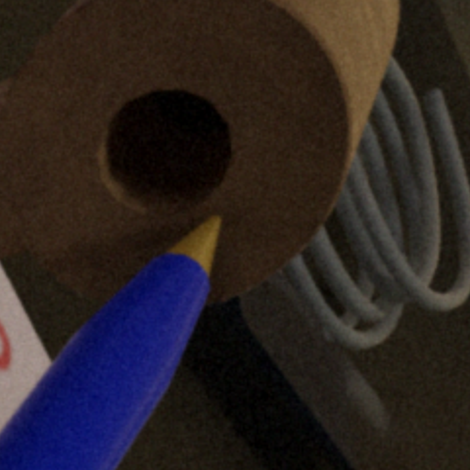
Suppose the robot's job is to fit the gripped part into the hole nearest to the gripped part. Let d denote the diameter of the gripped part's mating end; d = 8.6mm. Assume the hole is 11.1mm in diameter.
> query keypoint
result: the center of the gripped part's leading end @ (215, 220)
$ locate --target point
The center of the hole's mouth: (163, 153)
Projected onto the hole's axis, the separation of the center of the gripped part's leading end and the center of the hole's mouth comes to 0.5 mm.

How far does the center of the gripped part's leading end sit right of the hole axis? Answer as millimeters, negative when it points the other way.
6.7

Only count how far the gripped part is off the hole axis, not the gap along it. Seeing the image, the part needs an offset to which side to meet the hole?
The left

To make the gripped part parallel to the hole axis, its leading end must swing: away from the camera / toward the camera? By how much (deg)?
Away, 13 degrees

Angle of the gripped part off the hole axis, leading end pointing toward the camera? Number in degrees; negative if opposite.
13

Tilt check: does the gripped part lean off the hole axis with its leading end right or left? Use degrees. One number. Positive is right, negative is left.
4

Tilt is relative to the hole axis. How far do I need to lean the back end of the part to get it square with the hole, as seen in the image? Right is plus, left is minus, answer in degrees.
4°

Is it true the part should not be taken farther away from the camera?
Yes
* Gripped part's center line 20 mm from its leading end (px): (130, 342)
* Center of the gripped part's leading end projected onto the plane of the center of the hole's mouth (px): (216, 218)
